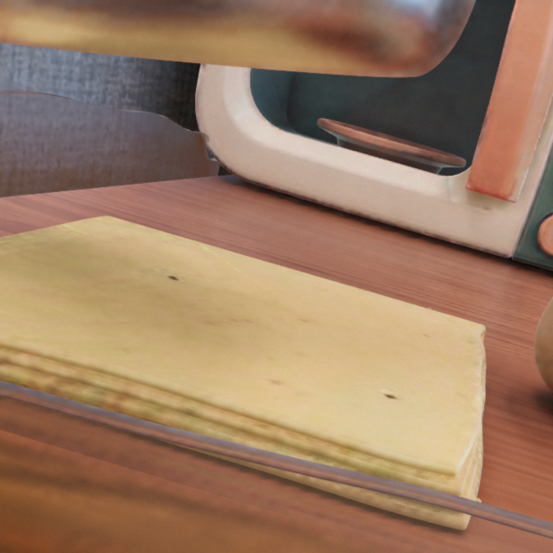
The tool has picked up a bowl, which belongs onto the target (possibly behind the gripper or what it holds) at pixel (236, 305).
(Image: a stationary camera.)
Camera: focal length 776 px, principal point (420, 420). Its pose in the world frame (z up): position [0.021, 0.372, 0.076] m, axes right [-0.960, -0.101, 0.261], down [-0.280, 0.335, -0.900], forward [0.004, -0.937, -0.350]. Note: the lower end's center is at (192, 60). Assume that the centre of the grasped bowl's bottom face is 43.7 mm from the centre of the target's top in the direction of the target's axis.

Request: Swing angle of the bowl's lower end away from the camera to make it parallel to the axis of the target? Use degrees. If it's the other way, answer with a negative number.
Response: -1

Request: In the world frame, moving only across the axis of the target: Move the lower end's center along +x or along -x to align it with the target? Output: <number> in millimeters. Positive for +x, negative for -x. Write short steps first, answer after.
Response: Move right ≈ 15.7 mm, along [-0.95, -0.32, 0.00]
Move farther from the camera ≈ -3.5 mm, along [0.32, -0.95, 0.00]
x: 15.7 × -0.95 + -3.5 × 0.32 = -16.0 mm
Final answer: -16.0

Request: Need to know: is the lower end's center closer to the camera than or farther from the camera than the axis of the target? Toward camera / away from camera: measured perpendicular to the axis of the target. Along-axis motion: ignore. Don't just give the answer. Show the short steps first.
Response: Lower end at (192, 60), target at (236, 305)
Gap along the axis ≈ 43.7 mm
Pushed straight on, it lands at (159, 285)
Its miss has a component of 4.5 px farther from the camera
Scale that way ≈ 1.29 px/mm
Offset = 4.5 / 1.29 = 3.5 mm
Final answer: farther

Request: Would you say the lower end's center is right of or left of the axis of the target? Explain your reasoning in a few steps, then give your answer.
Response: Lower end at (192, 60), target at (236, 305)
Gap along the axis ≈ 43.7 mm
Pushed straight on, it lands at (159, 285)
Its miss has a component of 79.7 px left
Scale that way ≈ 5.06 px/mm
Offset = 79.7 / 5.06 = 15.8 mm
Final answer: left

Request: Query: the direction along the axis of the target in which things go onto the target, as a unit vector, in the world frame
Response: [0.00, 0.00, -1.00]

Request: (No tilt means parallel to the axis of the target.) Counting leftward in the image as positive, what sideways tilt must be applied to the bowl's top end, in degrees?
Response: -10°

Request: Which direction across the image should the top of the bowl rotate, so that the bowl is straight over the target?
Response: Right

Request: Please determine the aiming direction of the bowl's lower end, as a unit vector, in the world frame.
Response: [-0.16, -0.08, -0.98]
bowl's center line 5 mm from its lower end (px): (192, 30)
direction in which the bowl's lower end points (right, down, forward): [-0.09, 0.90, 0.42]
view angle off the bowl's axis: 89 degrees
